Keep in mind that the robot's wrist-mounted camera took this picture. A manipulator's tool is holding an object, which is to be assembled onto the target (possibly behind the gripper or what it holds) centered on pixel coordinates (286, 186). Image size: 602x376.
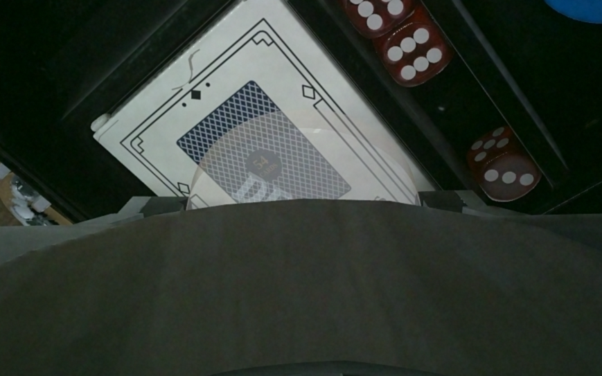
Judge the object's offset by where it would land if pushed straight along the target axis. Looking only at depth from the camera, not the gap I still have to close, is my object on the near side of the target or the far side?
It's on the far side.
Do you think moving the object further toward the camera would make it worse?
No
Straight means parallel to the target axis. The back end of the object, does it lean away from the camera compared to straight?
Yes
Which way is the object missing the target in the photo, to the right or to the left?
It's missing it to the right.
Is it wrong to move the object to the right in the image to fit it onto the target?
Yes
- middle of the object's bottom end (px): (304, 207)
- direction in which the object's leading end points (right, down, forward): [-0.04, -0.64, 0.77]
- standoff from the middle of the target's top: 5.9 mm
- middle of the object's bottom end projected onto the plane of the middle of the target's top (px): (306, 195)
